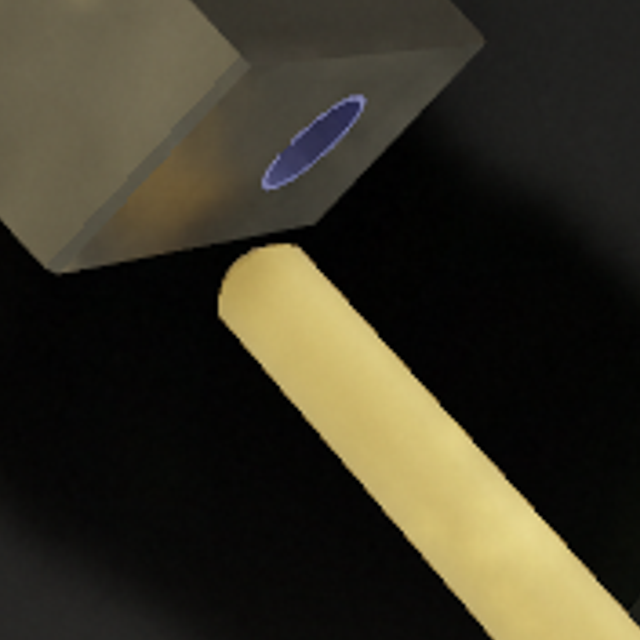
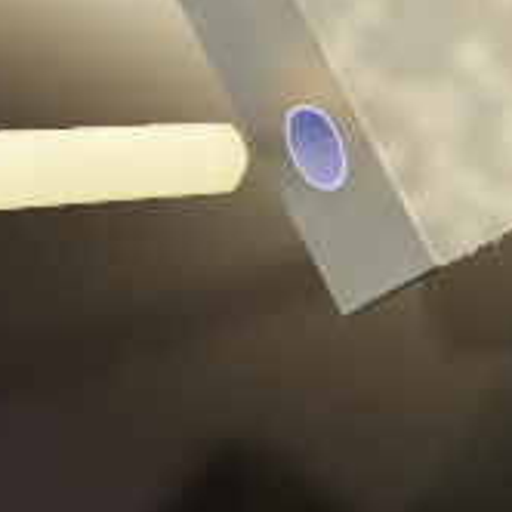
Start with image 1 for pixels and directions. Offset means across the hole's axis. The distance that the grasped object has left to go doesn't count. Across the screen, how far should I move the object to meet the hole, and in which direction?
6.8 mm to the right

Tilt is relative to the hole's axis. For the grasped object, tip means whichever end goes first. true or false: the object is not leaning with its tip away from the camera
false

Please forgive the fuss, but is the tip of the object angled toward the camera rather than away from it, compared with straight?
No

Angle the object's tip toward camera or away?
toward
